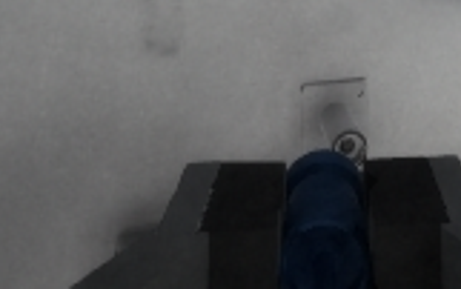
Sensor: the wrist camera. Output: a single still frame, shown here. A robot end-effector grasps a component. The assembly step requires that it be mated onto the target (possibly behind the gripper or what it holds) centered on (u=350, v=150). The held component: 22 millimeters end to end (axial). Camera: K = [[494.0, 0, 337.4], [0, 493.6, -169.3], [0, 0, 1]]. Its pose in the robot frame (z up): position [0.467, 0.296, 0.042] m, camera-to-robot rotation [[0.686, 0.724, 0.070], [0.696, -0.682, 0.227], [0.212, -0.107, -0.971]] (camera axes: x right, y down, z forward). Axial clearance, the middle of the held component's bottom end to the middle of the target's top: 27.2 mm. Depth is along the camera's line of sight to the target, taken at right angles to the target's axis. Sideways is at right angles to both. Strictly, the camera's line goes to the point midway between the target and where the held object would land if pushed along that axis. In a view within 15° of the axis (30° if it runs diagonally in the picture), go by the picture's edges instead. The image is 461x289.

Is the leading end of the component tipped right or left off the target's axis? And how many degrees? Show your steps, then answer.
Leading end at (322, 192)
10 mm back along its center line: (323, 238)
If it were straight, that would be at (335, 233)
The difference has a component of 13.1 px left
At about 7.25 px/mm, that's 13.1 / 7.25 = 1.8 mm
Its rear end leans asin(1.8 / 10) = 10° that way, so its leading end points right
=> right, 10°
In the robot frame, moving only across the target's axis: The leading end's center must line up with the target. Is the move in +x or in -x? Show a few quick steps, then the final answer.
Move right ≈ 7.5 mm, along [0.39, 0.92, 0.00]
Move away from the camera ≈ 11.6 mm, along [0.92, -0.39, 0.00]
x: 7.5 × 0.39 + 11.6 × 0.92 = 13.6 mm
=> +x
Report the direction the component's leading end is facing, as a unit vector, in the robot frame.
[0.09, 0.16, -0.98]
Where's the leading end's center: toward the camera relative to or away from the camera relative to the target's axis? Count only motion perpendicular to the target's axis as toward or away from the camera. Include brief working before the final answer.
Leading end at (322, 192), target at (350, 150)
Gap along the axis ≈ 27.2 mm
Pushed straight on, it lands at (300, 117)
Its miss has a component of 53.2 px toward the camera
Scale that way ≈ 4.58 px/mm
Offset = 53.2 / 4.58 = 11.6 mm
=> toward
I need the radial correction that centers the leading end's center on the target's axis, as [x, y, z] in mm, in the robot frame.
[13.6, 2.3, 0.0]
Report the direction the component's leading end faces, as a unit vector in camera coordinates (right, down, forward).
[-0.04, 0.06, 1.00]
